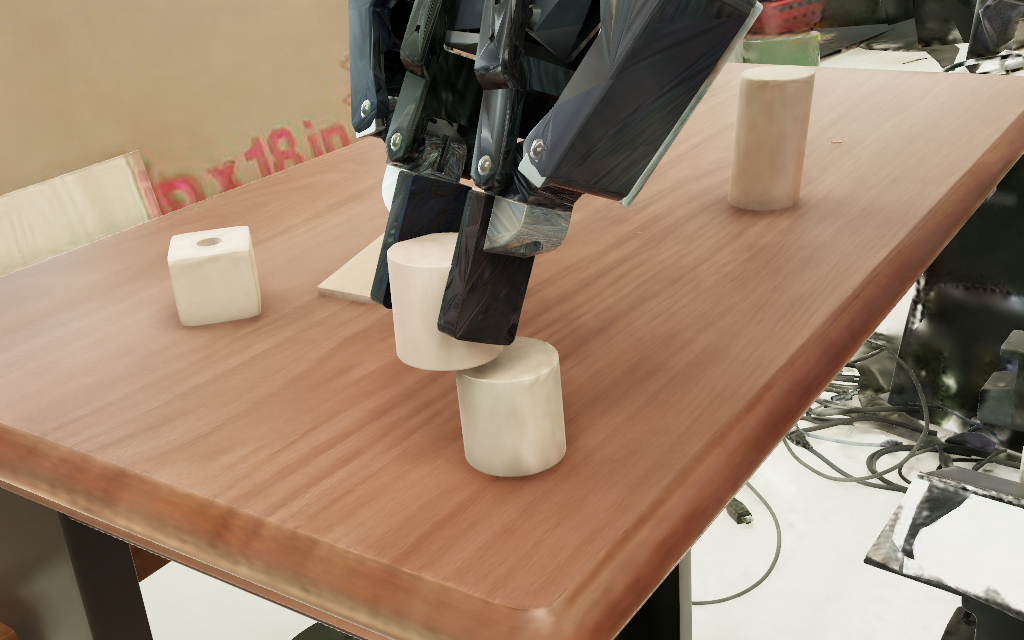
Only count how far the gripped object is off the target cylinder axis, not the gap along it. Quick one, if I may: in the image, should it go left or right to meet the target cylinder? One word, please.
right
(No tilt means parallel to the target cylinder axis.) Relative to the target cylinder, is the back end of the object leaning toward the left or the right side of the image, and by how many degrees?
Toward the right side, 2 degrees
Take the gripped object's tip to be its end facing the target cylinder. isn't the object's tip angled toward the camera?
yes
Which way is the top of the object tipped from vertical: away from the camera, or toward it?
away
